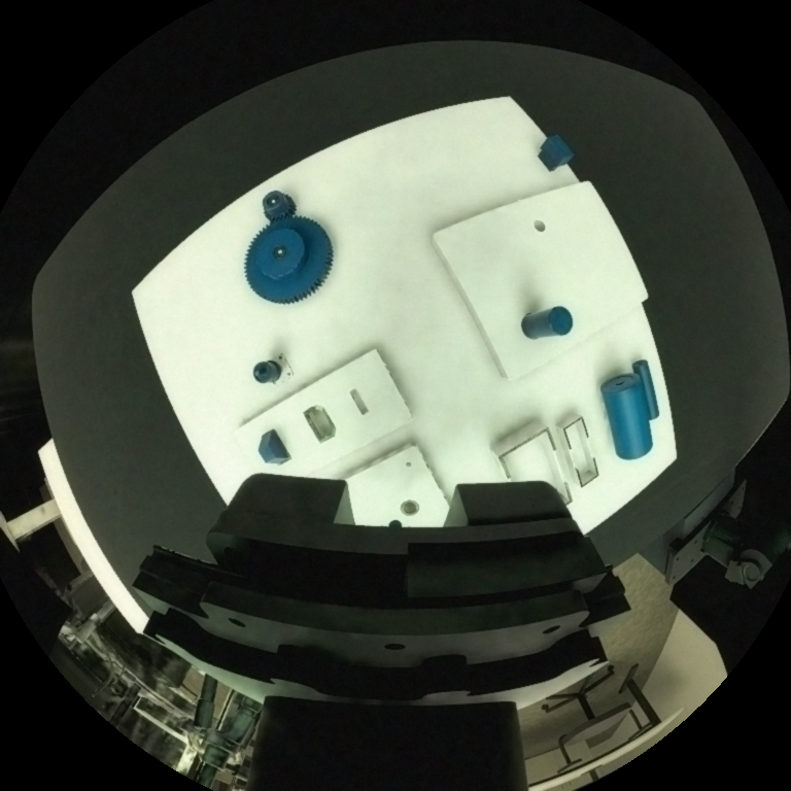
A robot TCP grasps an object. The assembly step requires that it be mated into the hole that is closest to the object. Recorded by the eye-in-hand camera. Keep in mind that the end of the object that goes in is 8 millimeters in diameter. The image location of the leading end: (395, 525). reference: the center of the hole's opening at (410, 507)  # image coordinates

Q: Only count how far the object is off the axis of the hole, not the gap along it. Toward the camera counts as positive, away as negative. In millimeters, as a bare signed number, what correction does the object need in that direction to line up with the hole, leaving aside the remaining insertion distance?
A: -3.6
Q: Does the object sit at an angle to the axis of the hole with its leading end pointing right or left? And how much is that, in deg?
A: Can't tell exactly from this view: probably between 13° left and 31° right. A closer look or another angle would help.
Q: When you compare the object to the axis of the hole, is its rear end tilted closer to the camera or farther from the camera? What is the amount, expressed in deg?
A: Hard to tell from this view: somewhere between 40° closer and 4° farther. A closer look or another angle would help.
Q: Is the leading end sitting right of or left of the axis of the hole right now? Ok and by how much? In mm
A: left, 10.2 mm
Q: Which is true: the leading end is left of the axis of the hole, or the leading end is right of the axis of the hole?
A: left
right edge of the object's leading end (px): (402, 525)
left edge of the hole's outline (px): (403, 508)
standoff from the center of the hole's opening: 28.0 mm
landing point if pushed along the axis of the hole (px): (395, 504)
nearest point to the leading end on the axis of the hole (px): (412, 529)
